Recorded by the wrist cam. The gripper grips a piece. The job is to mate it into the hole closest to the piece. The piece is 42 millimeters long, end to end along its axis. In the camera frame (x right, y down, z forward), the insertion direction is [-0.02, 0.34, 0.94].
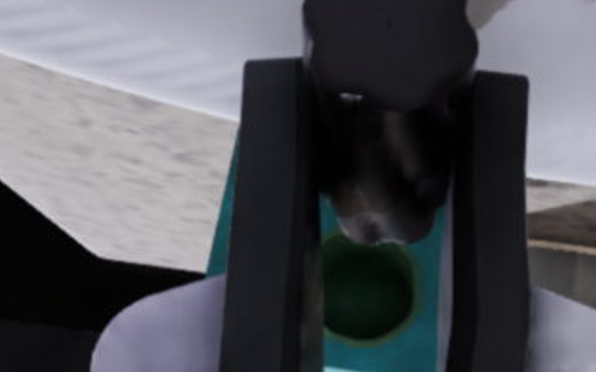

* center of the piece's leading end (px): (384, 189)
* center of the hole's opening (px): (360, 284)
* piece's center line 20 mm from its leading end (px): (382, 123)
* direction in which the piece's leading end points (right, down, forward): [-0.03, 0.40, 0.92]
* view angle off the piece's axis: 20°
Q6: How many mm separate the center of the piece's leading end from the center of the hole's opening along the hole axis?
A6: Can't tell exactly from nearly end-on: probably 28 to 46 mm. A side view would settle it.
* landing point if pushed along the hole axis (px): (389, 258)
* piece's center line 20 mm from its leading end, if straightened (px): (380, 135)
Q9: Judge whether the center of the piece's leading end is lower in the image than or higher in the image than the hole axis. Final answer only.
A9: higher
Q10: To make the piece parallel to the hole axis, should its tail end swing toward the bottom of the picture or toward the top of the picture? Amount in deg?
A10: 4° down
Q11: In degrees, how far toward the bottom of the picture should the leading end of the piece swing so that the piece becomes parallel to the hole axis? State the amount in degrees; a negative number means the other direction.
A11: -4
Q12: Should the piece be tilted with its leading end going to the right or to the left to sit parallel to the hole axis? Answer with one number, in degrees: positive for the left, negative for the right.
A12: 0
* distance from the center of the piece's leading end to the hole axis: 5.9 mm
